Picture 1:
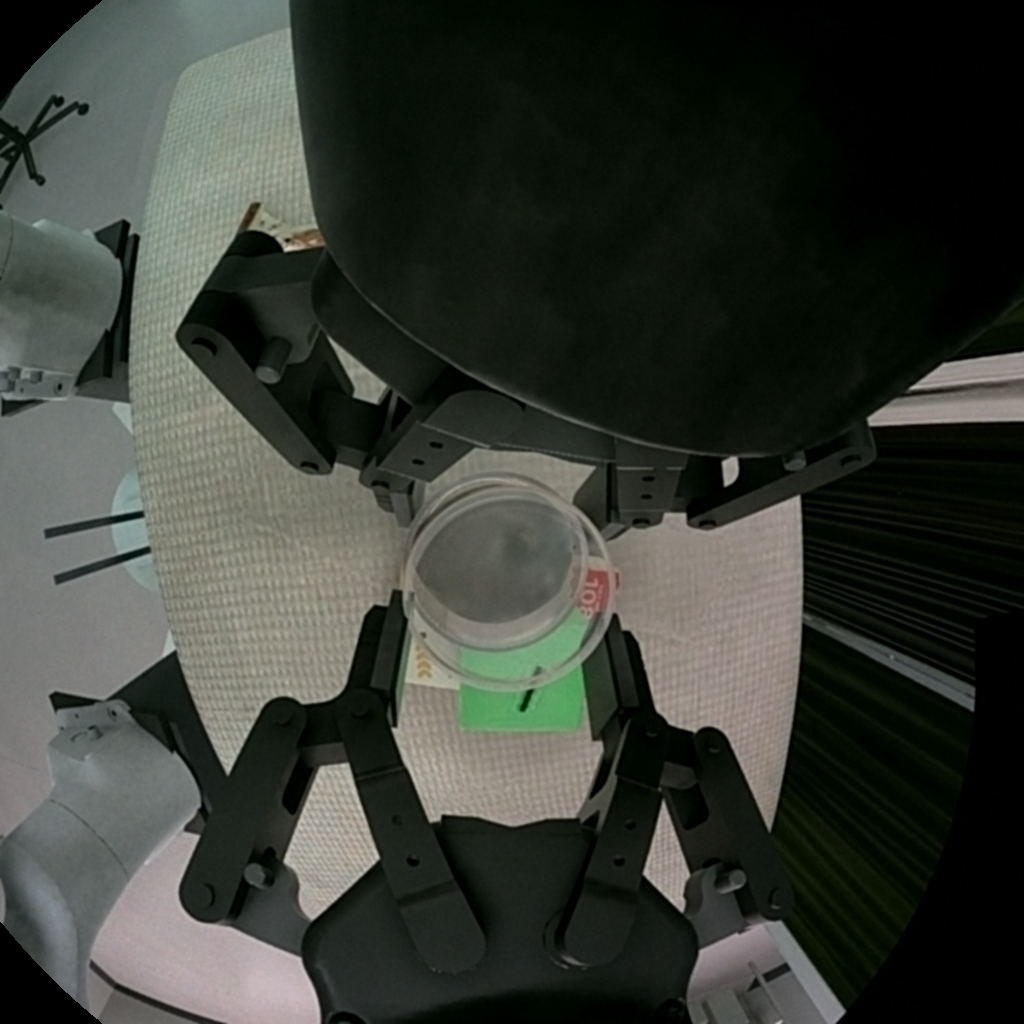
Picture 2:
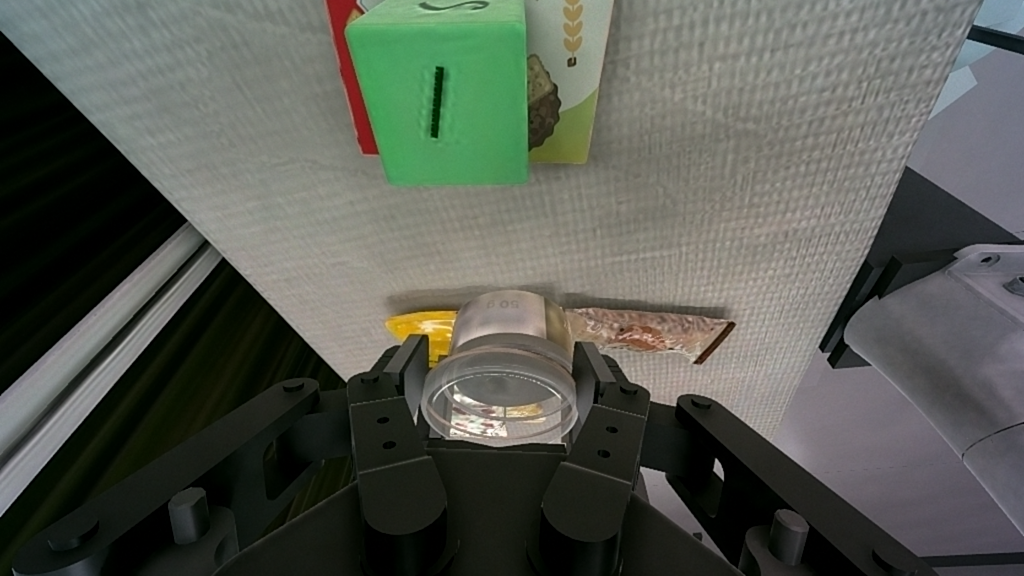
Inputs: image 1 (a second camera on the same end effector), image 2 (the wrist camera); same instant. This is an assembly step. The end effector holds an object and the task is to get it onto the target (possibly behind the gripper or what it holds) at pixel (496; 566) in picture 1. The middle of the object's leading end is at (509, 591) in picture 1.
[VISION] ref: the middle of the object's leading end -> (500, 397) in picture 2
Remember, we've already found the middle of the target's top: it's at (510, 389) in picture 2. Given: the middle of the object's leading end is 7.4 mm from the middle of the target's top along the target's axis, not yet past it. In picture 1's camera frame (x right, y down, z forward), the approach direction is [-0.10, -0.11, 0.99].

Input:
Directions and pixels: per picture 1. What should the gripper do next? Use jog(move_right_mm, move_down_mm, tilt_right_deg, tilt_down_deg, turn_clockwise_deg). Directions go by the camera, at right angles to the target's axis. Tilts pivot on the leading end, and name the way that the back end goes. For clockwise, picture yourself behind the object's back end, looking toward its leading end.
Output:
jog(-3.4, -5.9, -1, -3, 0)
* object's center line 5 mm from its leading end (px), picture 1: (511, 596)
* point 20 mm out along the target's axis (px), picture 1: (501, 583)
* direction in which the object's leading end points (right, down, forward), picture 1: [-0.12, -0.15, 0.98]
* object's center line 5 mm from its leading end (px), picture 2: (499, 408)
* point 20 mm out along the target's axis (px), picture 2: (509, 434)
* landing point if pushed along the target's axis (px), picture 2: (500, 382)
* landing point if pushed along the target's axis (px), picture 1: (507, 584)
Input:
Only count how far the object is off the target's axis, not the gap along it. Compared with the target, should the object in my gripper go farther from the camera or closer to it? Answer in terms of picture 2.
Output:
It should go farther from the camera.
